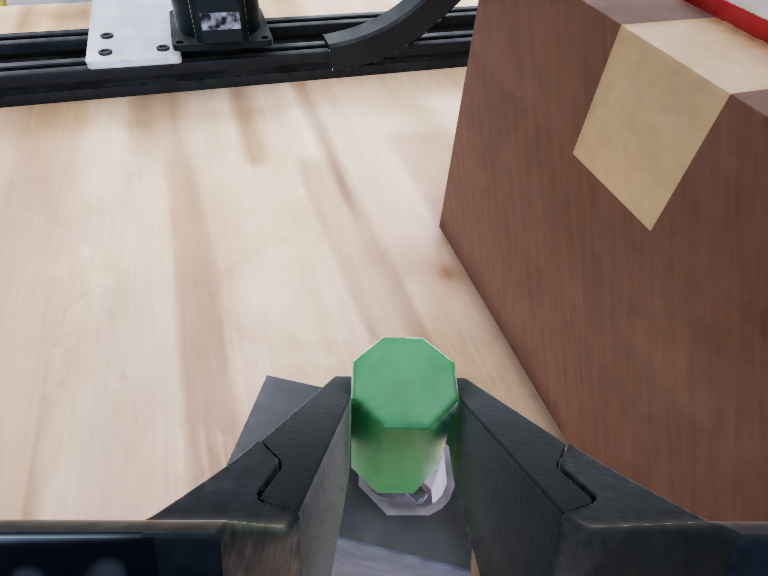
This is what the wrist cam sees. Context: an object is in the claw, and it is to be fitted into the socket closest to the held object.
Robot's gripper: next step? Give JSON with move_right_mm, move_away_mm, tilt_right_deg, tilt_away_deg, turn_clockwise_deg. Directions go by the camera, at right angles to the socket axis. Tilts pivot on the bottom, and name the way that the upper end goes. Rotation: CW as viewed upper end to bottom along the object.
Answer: {"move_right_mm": 3.6, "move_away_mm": 3.1, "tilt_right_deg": 0, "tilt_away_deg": 1, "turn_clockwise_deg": 0}
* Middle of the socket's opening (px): [405, 466]
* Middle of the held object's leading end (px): [390, 473]
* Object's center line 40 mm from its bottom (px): [402, 396]
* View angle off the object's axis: 21°
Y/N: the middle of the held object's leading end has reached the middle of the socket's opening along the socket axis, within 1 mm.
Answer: Yes
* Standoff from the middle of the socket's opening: 0.6 mm
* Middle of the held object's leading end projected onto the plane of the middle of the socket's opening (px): [390, 474]
